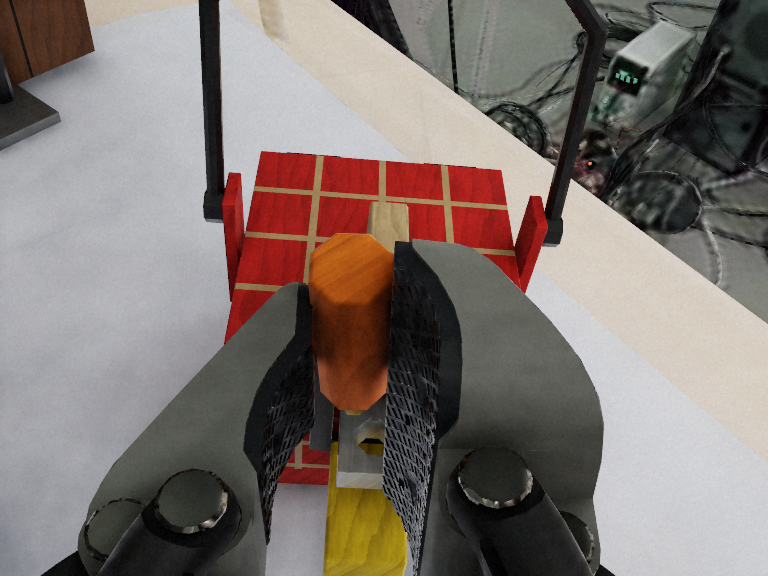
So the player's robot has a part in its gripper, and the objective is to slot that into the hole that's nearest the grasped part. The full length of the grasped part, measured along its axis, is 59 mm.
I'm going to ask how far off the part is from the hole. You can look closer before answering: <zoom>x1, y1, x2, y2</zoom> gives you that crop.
<zoom>260, 310, 450, 500</zoom>
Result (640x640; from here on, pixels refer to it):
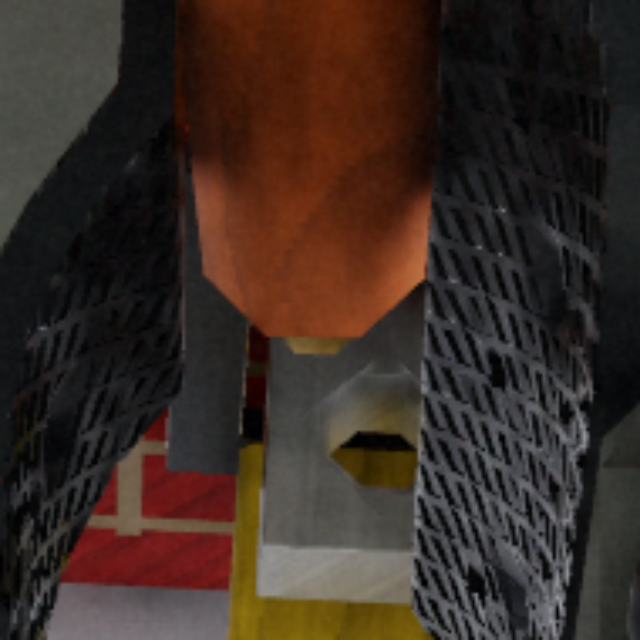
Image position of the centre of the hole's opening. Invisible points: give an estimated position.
[385, 432]
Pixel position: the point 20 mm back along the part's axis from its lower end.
[315, 206]
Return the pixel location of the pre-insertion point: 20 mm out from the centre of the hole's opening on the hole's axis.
[412, 260]
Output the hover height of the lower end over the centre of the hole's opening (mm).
9.0 mm
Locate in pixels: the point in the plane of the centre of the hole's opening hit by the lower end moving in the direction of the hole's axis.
[309, 406]
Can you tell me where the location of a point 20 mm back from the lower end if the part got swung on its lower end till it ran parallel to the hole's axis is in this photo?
[338, 143]
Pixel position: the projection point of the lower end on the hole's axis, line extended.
[396, 358]
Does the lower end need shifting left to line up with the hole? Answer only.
no
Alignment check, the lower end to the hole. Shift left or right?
right
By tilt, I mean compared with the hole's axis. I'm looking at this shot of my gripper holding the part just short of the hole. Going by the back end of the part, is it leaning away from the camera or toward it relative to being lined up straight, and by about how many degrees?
Toward the camera, 12.7°
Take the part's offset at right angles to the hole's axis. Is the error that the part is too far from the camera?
Yes
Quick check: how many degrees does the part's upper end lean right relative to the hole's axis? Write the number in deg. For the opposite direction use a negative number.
-2.3
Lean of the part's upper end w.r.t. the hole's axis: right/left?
left
